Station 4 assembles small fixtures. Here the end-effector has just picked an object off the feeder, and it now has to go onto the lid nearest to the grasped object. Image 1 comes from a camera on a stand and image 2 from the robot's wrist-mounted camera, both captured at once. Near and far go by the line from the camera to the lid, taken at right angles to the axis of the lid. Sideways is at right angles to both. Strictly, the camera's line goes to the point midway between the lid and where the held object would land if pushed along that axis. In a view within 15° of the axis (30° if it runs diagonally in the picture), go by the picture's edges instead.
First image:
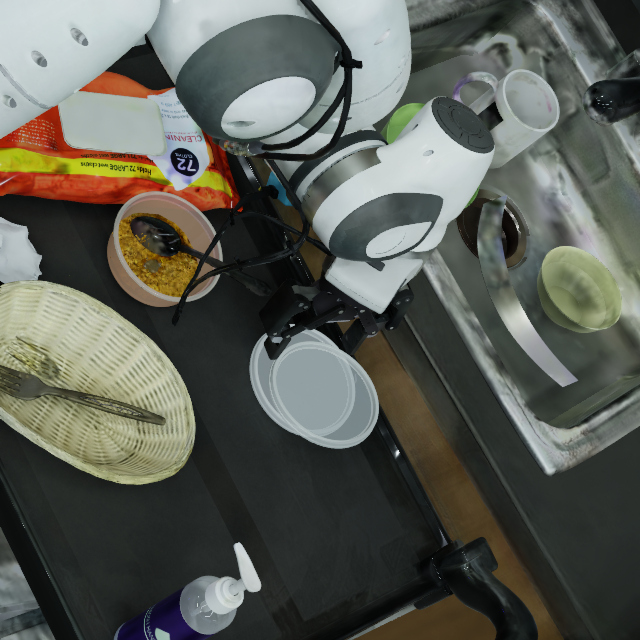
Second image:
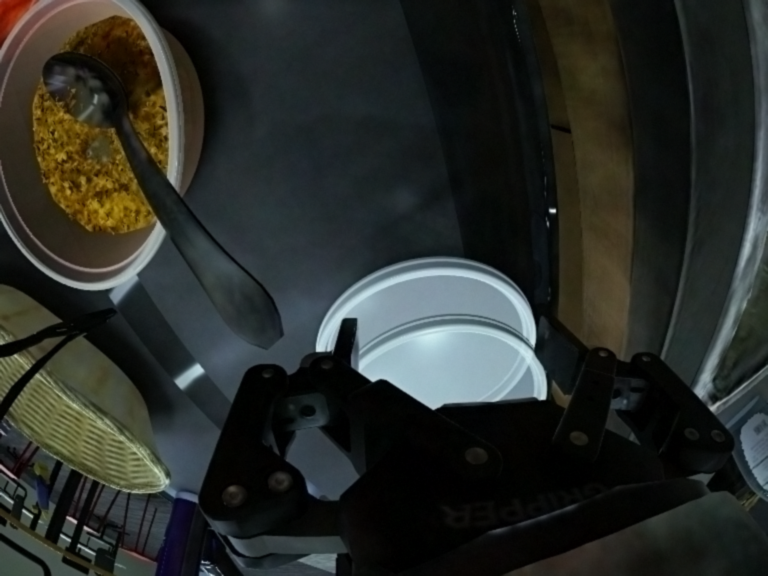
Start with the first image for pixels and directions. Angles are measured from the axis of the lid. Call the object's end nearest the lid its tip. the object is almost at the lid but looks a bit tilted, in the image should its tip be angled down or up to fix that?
its tip should be angled up.

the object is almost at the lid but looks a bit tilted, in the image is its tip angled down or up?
its tip is angled down.

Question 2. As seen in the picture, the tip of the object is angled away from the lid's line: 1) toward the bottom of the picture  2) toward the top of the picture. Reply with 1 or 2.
1

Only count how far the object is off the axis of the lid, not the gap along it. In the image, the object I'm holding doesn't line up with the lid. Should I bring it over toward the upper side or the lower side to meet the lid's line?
upper

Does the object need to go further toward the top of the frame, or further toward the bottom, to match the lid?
Further toward the top

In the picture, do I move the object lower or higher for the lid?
Move it higher in the picture.
